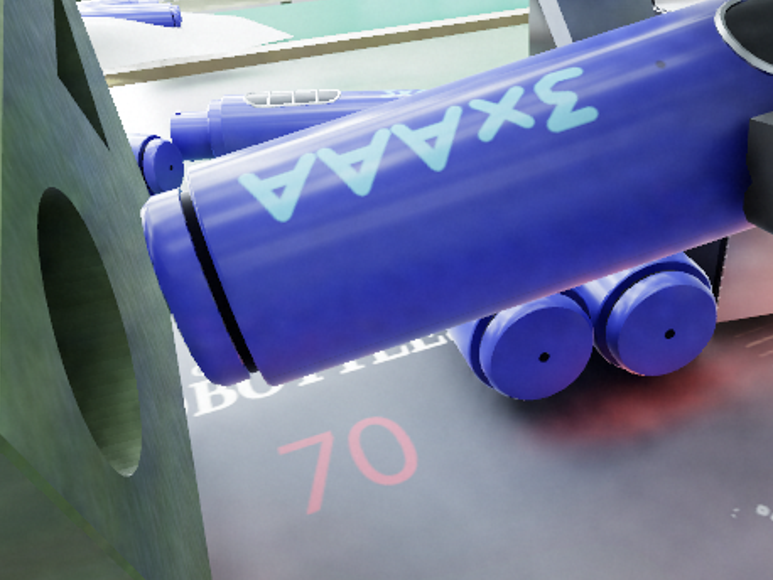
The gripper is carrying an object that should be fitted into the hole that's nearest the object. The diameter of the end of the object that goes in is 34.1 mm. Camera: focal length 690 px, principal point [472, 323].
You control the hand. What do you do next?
Tilt the object's back end 7° toward the bottom of the picture and 2° to the far side, pivoting on its leading end. Move the object 2.2 mm toward the bottom of the picture and 7.8 mm to the near side. Then push it straight in.
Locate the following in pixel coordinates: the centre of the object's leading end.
[174, 299]
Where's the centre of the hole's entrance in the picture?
[97, 333]
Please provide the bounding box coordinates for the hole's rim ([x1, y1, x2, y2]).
[37, 187, 141, 475]
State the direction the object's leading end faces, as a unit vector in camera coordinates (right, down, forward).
[-0.91, 0.34, -0.23]
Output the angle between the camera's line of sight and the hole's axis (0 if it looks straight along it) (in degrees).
78
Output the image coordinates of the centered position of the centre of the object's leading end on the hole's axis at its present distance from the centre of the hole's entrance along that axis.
[171, 317]
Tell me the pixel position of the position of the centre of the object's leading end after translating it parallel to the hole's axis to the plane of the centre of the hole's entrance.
[105, 313]
